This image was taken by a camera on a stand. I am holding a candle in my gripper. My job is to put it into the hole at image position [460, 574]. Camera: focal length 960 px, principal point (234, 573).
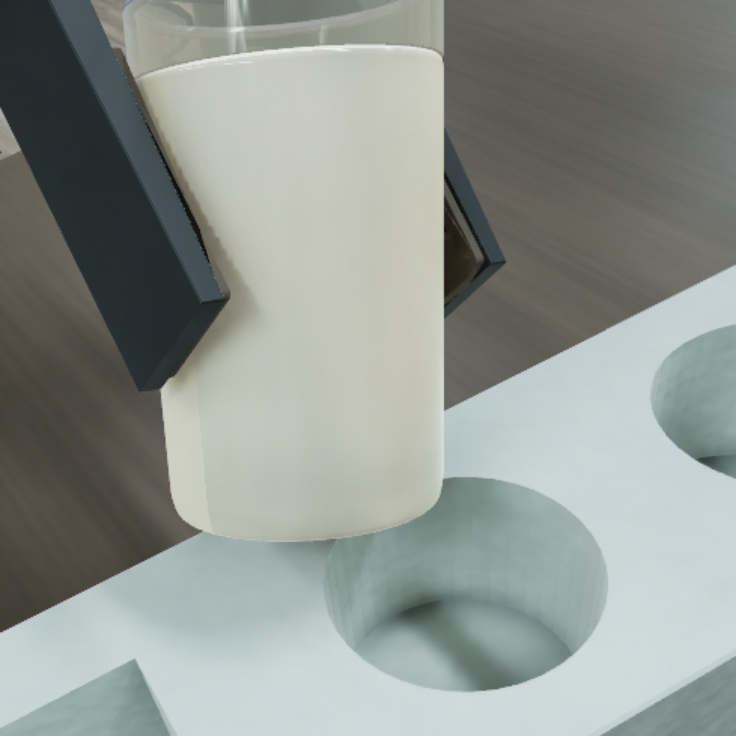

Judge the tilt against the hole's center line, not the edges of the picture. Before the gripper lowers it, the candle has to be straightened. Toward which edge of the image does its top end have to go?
Left

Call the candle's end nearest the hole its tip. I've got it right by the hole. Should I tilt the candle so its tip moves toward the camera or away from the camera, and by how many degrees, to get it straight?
Tip away from the camera, 29°

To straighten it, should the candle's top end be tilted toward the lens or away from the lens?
Toward the lens, 29 degrees.

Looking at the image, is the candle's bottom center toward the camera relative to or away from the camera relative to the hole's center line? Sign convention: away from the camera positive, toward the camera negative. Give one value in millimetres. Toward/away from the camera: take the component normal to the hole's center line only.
11.9

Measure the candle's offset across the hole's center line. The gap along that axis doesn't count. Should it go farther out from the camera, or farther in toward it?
Farther in toward the camera, 11.9 mm.

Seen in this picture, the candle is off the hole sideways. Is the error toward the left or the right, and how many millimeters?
Toward the left, 27.0 mm

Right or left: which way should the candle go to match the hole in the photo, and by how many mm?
Right, 27.0 mm
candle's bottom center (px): (306, 501)
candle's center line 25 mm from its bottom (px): (299, 368)
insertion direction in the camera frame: [0.18, 0.64, 0.75]
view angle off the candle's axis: 74°
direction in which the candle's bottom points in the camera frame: [0.08, 0.94, 0.34]
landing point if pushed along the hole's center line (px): (314, 542)
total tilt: 30°
